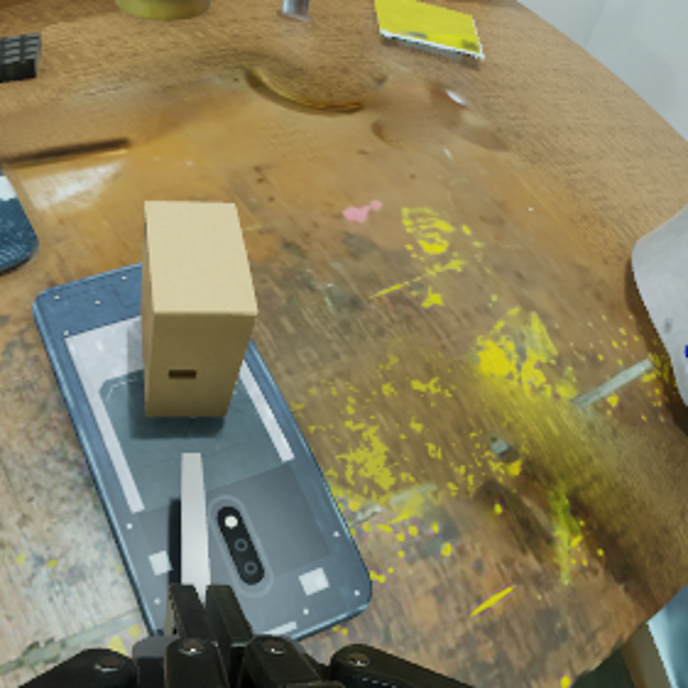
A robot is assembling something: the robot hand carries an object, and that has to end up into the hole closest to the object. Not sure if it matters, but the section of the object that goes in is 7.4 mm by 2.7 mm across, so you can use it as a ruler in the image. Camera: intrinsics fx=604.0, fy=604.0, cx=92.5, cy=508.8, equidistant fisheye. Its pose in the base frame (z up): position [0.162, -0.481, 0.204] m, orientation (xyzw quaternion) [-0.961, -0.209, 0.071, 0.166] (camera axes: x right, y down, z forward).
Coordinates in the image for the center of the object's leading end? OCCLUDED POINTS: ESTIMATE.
(191, 453)
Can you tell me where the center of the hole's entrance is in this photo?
(182, 374)
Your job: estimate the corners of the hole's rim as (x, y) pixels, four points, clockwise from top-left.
(168, 370), (197, 370), (196, 378), (167, 378)
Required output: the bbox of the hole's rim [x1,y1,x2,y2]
[167, 370, 197, 378]
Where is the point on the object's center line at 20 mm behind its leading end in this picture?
(194, 515)
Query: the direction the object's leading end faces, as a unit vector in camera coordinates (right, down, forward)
[0.02, -0.95, 0.31]
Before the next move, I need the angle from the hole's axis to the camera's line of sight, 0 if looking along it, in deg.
57
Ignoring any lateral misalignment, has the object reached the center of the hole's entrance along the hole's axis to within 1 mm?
no
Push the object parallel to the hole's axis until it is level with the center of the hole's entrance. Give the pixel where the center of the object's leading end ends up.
(184, 378)
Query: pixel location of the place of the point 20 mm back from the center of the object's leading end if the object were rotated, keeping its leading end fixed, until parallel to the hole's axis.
(195, 514)
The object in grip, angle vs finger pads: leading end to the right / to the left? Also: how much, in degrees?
0 degrees
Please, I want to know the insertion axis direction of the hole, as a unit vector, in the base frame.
[-0.43, 0.90, 0.00]
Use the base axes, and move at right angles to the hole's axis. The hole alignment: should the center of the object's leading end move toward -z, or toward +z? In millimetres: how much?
2.2 mm +z
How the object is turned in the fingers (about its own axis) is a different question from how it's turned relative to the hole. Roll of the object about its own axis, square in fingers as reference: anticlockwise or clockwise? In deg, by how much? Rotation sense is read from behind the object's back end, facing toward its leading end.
Can't tell exactly from this view: somewhere between 28 degrees clockwise and 19 degrees anticlockwise. I'd look again from closer, or from another side.
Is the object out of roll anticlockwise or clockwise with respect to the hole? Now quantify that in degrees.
Can't tell exactly from this view: somewhere between 36 degrees clockwise and 11 degrees anticlockwise. A closer look or another angle would help.
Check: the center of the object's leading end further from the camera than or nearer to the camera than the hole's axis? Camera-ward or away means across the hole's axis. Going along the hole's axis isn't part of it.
further
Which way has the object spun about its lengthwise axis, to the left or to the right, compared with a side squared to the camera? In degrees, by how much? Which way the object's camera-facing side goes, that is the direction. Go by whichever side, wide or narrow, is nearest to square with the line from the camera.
Can't tell exactly from this view: probably between 15 degrees left and 32 degrees right. I'd look again from closer, or from another side.
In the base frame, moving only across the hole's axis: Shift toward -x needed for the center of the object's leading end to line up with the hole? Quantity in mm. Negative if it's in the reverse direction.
+0.8
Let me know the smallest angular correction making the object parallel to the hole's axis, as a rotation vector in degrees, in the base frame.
[-2, -1, 1]
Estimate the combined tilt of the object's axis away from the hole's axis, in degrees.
3
